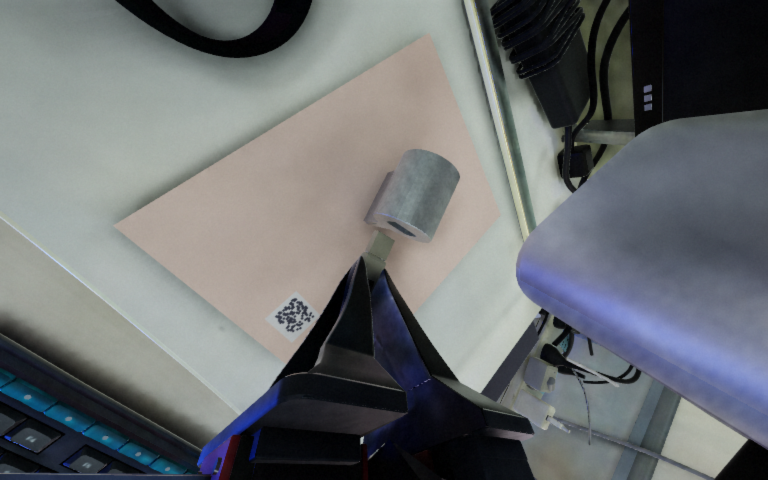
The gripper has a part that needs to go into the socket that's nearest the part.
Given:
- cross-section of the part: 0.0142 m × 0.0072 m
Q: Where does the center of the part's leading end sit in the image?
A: (384, 235)
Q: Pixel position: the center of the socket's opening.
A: (401, 229)
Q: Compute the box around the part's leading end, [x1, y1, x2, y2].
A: [374, 229, 395, 240]
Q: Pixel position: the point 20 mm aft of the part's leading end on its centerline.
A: (368, 270)
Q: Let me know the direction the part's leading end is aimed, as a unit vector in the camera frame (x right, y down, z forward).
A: [0.41, -0.90, 0.14]
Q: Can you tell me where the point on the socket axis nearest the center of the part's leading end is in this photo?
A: (395, 240)
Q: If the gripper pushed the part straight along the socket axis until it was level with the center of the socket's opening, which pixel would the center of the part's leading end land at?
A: (390, 223)
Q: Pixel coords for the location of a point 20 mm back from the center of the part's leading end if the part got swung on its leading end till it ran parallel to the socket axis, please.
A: (368, 269)
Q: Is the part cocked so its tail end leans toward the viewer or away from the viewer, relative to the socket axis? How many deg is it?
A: Toward, 1°
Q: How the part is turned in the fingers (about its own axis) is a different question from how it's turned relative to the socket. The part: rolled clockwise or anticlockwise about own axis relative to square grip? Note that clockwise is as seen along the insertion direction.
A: Clockwise
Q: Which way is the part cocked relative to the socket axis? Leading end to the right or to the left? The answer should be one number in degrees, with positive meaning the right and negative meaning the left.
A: -1
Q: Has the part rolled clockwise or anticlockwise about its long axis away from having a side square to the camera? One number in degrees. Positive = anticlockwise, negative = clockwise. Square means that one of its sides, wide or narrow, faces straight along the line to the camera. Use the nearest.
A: -33
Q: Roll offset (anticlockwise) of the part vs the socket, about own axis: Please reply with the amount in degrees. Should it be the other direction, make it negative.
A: -2
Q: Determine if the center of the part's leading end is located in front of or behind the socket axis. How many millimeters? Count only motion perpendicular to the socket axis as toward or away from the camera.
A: Can't tell exactly from this view: somewhere between 5.0 mm in front and 7.0 mm behind. A closer look or another angle would help.
